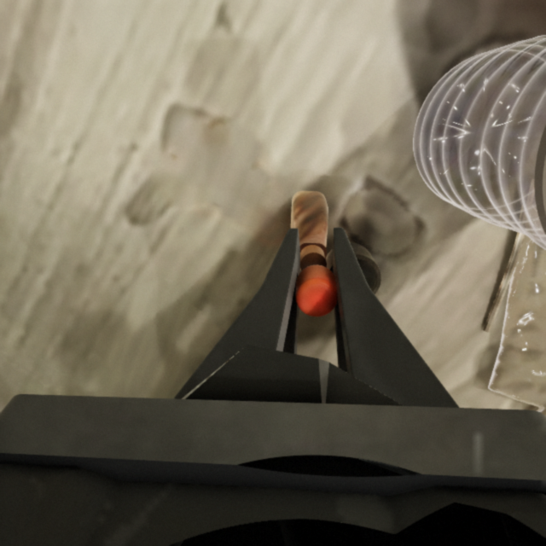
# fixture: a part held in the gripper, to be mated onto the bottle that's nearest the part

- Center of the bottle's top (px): (313, 265)
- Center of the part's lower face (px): (316, 282)
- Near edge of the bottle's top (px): (311, 252)
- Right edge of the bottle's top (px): (326, 262)
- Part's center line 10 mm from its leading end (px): (316, 294)
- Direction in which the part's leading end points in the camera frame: [0.09, -0.32, 0.94]
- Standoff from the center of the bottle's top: 1.68 cm
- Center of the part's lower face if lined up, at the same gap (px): (316, 282)
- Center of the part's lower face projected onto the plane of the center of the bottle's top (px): (313, 265)
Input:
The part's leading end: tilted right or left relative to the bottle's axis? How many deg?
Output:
2.9° right
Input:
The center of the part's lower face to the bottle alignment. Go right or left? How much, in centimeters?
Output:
0.01 cm right
